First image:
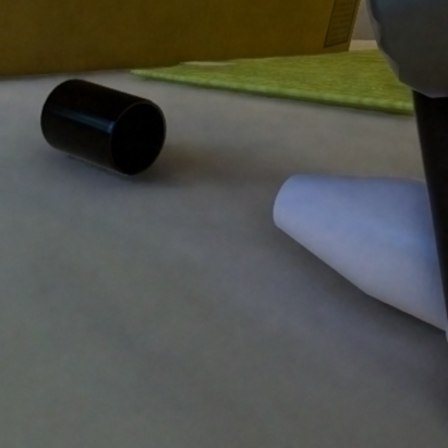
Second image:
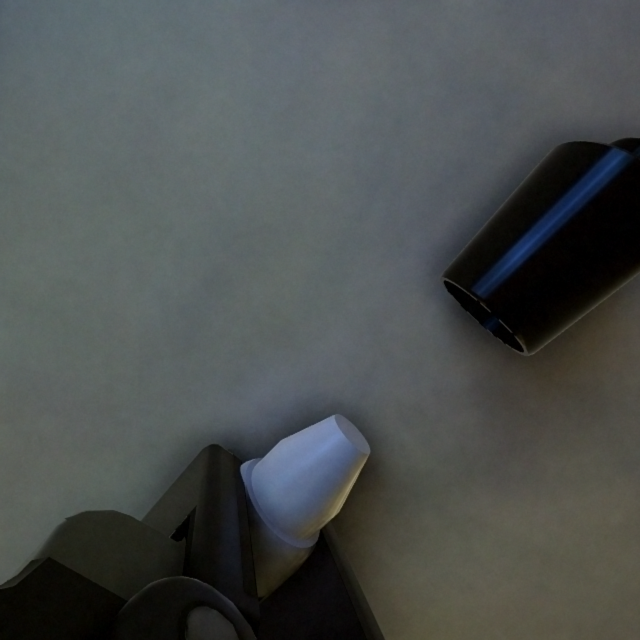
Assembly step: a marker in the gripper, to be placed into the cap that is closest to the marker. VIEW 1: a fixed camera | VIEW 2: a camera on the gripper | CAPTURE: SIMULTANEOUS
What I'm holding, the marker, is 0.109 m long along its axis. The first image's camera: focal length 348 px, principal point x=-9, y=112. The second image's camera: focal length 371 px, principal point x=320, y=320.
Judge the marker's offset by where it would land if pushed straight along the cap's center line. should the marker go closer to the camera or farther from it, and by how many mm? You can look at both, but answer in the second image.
closer to the camera, 2.0 mm
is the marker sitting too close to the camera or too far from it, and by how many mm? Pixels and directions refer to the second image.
too far from the camera, 2.0 mm
